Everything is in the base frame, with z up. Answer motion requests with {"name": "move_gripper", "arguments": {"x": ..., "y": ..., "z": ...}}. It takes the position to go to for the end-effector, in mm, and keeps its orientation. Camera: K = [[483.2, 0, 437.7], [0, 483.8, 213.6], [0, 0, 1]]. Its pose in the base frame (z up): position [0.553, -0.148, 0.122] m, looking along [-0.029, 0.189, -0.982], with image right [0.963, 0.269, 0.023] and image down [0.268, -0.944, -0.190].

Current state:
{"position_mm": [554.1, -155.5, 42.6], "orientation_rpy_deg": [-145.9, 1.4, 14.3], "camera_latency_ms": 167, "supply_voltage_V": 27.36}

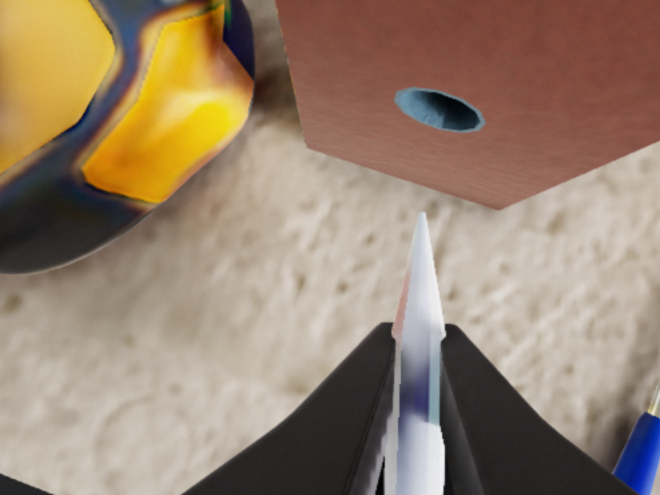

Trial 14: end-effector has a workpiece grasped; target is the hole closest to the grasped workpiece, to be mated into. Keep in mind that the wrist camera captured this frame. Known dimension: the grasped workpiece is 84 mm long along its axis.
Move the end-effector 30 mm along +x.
{"name": "move_gripper", "arguments": {"x": 584.1, "y": -155.5, "z": 42.6}}
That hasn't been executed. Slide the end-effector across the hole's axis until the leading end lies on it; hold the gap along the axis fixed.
{"name": "move_gripper", "arguments": {"x": 552.5, "y": -155.5, "z": 44.2}}
